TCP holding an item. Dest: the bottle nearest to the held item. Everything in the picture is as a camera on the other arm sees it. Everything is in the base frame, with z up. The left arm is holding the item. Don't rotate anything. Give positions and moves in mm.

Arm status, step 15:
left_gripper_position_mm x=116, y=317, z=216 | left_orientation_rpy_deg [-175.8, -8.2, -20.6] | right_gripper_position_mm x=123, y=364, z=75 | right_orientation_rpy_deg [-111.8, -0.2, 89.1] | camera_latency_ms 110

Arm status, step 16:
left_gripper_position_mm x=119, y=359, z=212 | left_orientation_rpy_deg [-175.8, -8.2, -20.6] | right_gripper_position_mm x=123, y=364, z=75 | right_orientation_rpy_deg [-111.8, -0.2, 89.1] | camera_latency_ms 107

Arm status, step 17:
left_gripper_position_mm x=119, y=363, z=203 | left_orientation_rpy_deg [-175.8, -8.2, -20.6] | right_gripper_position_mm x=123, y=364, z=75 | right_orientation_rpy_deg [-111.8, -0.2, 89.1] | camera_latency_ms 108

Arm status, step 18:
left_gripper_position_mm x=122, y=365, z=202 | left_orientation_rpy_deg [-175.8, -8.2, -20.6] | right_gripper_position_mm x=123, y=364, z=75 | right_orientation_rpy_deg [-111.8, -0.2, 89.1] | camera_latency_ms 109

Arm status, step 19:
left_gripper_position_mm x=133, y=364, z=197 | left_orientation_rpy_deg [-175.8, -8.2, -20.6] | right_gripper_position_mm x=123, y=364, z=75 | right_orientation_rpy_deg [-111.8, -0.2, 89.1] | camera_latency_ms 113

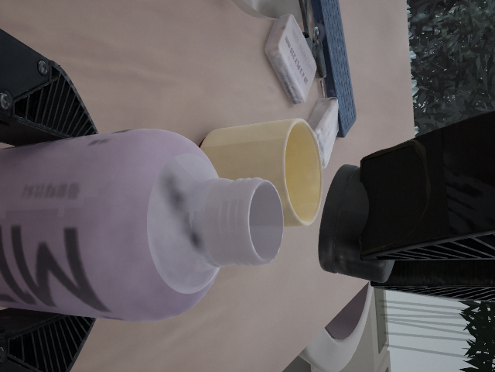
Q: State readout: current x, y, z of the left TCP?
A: x=133, y=364, z=197
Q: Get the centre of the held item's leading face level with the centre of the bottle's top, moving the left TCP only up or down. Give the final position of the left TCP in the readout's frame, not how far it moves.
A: x=133, y=364, z=180
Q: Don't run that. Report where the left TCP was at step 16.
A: x=119, y=359, z=212
